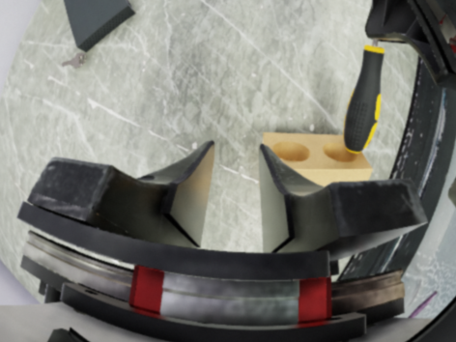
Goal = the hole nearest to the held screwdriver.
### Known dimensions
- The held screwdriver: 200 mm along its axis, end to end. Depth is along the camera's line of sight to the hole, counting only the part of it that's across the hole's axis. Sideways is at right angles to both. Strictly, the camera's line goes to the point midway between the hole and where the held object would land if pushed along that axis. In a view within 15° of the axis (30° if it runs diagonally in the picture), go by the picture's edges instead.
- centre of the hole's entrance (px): [340, 151]
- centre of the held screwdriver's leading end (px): [353, 149]
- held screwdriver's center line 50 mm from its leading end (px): [365, 102]
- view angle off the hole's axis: 59 degrees
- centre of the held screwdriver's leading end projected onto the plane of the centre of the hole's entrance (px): [352, 151]

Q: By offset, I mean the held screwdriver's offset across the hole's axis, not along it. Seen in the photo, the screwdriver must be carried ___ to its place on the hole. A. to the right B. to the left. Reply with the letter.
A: B

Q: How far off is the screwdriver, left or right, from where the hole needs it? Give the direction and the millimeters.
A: 12 mm right

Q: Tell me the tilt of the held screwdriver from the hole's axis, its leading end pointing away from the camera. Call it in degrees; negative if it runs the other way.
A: -1

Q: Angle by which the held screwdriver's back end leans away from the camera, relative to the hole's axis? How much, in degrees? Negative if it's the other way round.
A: 1
